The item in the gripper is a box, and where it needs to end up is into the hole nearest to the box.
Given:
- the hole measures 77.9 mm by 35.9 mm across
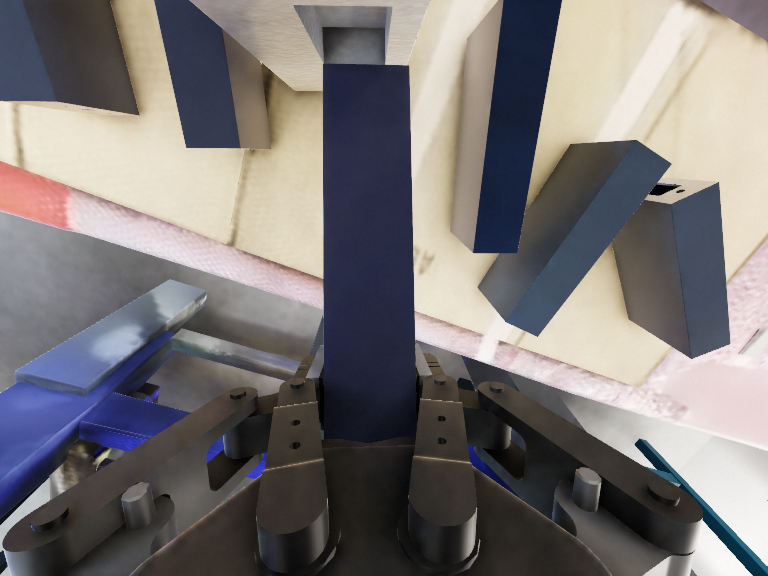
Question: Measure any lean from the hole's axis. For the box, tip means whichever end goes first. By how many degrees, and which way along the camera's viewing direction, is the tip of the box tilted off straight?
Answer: 26.1° away from the camera
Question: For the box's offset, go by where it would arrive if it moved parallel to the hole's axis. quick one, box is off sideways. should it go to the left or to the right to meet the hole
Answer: to the left
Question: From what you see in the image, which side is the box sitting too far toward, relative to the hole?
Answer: The right
